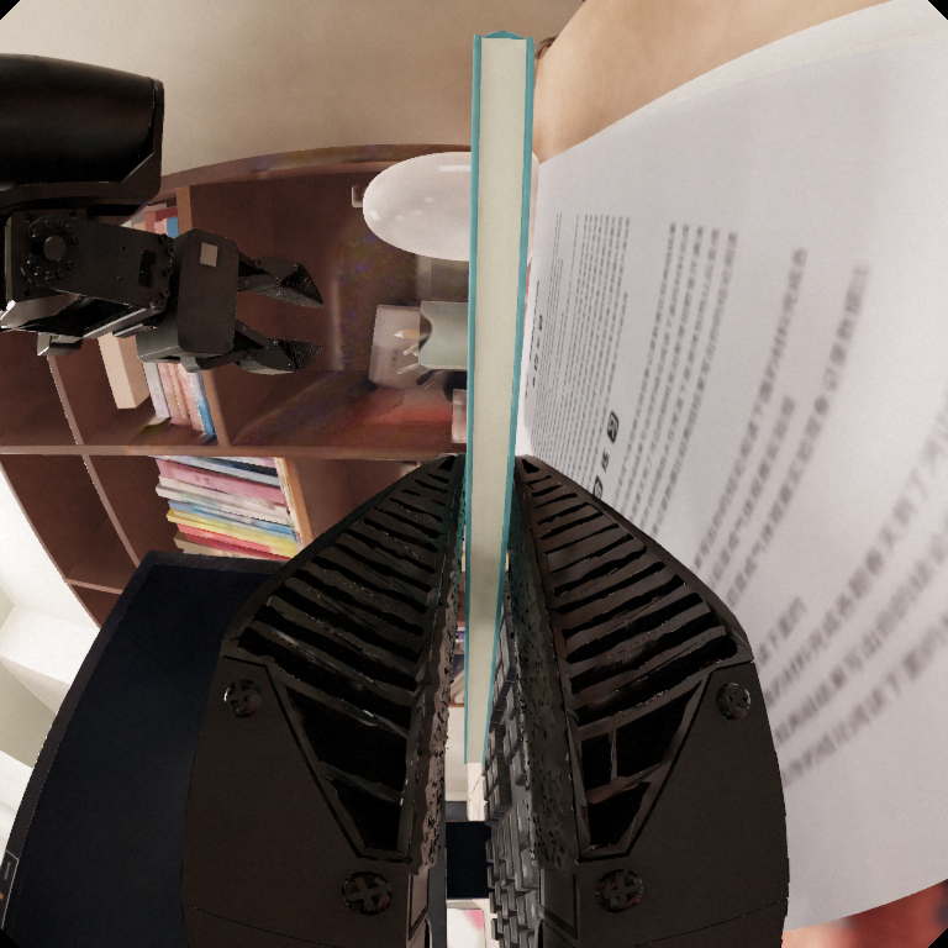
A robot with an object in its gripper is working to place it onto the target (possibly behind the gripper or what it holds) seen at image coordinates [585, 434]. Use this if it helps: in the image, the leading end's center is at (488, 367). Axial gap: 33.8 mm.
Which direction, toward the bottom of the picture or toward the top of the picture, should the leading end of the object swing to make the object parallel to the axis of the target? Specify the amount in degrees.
down, 1°
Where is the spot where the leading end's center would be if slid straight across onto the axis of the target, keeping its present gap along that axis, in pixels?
(489, 430)
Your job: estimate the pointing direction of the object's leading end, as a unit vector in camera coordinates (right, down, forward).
[1.00, 0.02, 0.00]
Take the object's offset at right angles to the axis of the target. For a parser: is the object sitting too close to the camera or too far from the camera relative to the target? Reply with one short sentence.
It is too far from the camera.
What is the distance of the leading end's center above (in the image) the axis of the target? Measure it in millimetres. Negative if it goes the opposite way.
22.3
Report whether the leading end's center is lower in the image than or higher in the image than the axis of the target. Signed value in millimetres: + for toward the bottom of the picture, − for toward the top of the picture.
-22.3
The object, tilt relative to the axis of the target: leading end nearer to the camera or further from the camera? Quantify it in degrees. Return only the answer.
nearer, 3°
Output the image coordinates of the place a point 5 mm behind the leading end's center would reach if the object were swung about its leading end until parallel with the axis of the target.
(475, 367)
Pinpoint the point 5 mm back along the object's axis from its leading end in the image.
(475, 367)
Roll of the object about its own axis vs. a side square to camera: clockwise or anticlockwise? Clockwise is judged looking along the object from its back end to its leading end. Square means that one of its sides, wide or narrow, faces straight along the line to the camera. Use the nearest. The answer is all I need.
clockwise
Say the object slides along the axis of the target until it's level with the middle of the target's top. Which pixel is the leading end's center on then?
(578, 373)
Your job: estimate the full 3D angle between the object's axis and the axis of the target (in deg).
4°
